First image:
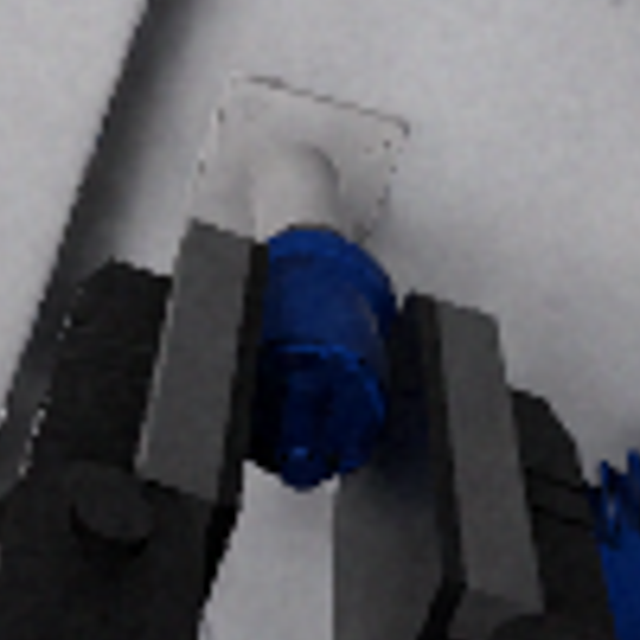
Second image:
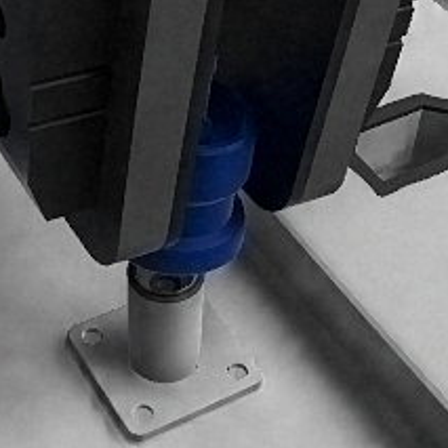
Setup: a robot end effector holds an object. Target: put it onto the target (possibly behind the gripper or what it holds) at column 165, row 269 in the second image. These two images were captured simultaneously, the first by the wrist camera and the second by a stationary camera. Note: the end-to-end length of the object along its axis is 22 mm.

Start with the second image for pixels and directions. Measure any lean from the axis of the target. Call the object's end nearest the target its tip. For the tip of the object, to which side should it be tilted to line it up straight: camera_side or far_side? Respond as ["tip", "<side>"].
["tip", "far_side"]

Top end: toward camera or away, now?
away

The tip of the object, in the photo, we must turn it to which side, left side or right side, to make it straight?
right

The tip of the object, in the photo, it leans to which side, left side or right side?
left
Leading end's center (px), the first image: [310, 301]
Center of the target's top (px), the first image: [308, 266]
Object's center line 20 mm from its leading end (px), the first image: [301, 454]
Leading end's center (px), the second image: [172, 230]
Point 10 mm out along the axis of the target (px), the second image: [168, 203]
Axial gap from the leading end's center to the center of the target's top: 6.1 mm
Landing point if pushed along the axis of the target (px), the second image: [171, 269]
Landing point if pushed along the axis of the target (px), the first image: [304, 262]

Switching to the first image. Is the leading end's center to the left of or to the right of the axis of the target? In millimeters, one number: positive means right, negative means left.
-0.3
